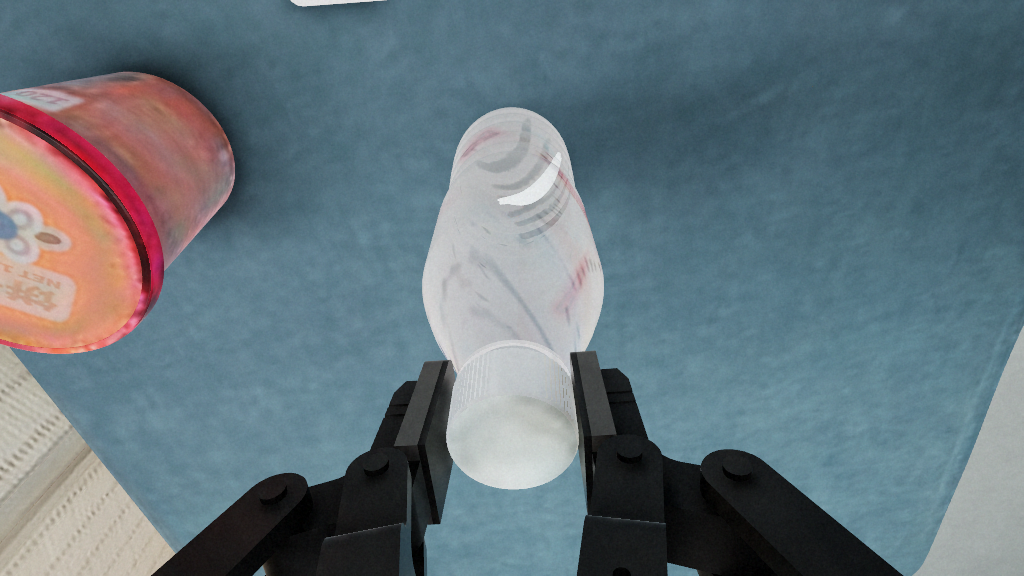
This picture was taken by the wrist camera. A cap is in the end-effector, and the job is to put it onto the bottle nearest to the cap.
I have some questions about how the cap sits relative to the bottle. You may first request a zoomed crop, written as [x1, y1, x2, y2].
[380, 260, 610, 490]
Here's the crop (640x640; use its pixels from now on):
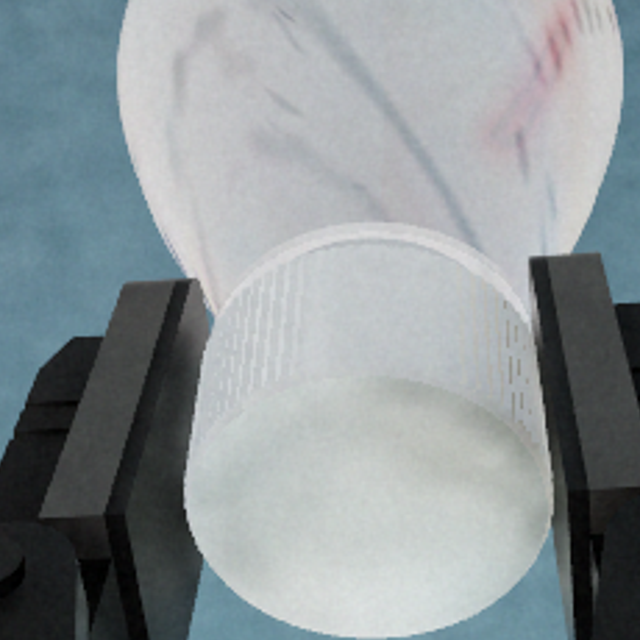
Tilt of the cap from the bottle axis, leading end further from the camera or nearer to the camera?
Further
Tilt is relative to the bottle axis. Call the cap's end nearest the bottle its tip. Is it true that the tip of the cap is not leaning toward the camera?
Yes
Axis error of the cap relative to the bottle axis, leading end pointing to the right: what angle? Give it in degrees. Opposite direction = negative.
1
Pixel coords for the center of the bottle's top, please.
(372, 365)
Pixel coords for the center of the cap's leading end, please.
(371, 381)
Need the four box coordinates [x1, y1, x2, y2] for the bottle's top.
[209, 235, 536, 482]
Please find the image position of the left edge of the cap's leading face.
(202, 380)
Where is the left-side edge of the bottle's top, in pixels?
(207, 367)
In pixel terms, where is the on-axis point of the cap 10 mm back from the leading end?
(370, 454)
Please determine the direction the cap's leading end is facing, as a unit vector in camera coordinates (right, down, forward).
[0.02, -0.49, 0.87]
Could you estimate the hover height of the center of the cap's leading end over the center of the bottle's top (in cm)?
0.2
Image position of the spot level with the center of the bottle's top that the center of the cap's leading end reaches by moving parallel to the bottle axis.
(371, 367)
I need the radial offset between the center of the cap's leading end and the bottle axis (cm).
0.0
